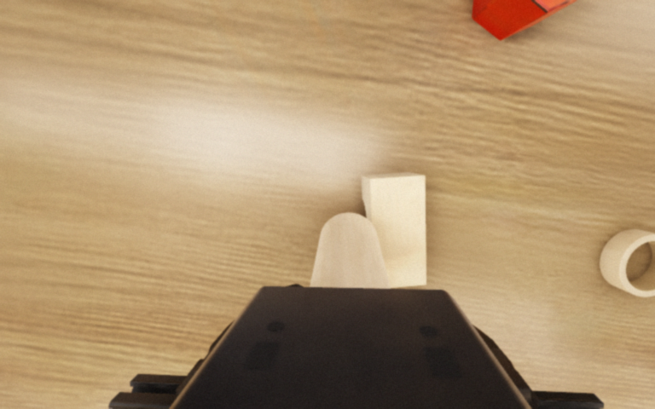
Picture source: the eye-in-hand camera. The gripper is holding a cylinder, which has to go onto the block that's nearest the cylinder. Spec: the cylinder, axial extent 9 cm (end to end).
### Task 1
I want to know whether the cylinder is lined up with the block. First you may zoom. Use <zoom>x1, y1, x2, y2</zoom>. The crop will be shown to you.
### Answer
<zoom>180, 110, 460, 390</zoom>
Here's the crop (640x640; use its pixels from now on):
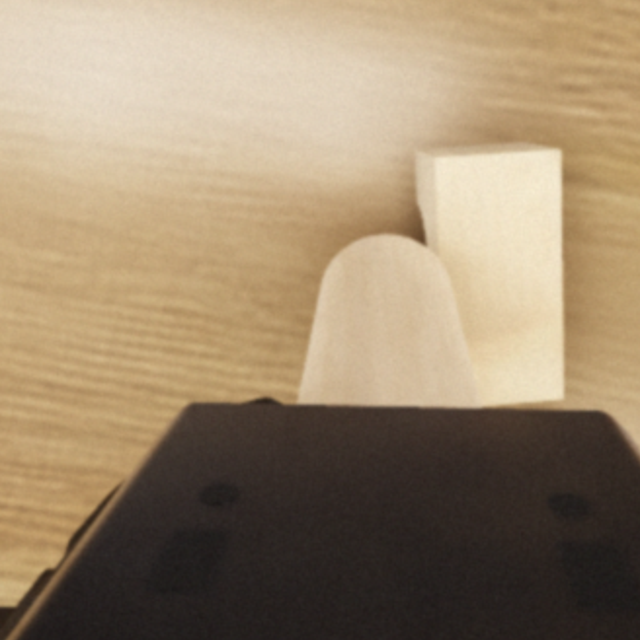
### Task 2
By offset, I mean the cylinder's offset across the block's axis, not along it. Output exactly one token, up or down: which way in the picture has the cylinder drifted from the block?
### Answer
down
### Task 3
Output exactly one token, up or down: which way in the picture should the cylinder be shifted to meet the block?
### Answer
up
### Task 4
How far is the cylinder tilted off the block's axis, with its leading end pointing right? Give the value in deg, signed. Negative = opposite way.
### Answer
6.1
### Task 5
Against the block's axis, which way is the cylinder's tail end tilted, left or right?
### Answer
left
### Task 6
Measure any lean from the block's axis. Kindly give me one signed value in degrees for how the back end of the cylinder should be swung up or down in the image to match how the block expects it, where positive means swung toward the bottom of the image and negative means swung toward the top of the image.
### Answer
-7.1°
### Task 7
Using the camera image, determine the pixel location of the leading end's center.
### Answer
[385, 295]
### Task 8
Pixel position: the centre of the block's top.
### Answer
[501, 282]
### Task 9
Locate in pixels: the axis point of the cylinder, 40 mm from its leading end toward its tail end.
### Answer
[388, 378]
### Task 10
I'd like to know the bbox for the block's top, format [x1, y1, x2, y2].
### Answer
[434, 148, 565, 410]
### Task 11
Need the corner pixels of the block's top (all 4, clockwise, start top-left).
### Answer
[434, 156], [561, 148], [565, 400], [444, 410]
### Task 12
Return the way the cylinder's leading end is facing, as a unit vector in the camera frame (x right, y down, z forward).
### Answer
[0.05, -0.28, 0.96]
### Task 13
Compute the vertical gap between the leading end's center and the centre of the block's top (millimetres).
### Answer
5 mm
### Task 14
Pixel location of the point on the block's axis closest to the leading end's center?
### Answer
[508, 288]
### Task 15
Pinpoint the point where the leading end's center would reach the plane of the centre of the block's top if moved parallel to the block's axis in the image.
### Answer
[383, 289]
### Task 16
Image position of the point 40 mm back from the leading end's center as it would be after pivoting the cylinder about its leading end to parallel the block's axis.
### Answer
[412, 353]
